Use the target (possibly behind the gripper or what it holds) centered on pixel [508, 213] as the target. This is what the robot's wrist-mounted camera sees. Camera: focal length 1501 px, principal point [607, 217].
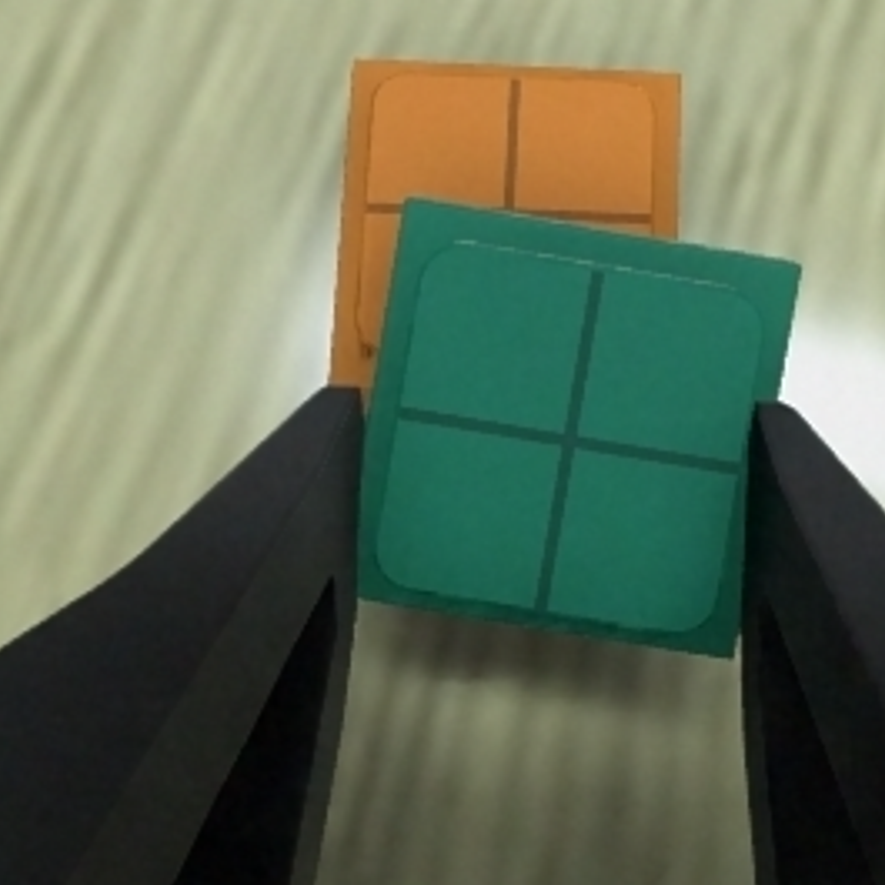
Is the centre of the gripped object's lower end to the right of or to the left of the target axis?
Right
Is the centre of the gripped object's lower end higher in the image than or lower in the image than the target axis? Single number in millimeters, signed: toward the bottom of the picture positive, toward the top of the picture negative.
18.6
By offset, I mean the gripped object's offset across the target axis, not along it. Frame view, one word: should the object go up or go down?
up
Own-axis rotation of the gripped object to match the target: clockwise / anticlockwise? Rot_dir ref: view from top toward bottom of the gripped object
Anticlockwise
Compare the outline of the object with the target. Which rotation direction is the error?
Clockwise
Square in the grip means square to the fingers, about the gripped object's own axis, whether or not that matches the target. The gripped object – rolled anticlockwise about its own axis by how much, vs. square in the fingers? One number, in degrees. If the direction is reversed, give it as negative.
-7.4
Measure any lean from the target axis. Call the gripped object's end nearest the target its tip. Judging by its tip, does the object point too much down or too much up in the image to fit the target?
up
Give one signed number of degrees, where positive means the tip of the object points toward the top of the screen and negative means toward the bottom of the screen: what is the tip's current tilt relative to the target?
15.1
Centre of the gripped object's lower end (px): [570, 412]
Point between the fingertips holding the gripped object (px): [555, 452]
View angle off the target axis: 14.2°
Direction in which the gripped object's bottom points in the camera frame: [-0.02, -0.02, 1.00]
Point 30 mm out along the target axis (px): [499, 110]
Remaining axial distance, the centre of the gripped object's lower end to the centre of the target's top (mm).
Hard to tell when looking along the axis: probably 0 to 14 mm. A side view would help.
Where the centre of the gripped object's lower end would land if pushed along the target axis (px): [569, 419]
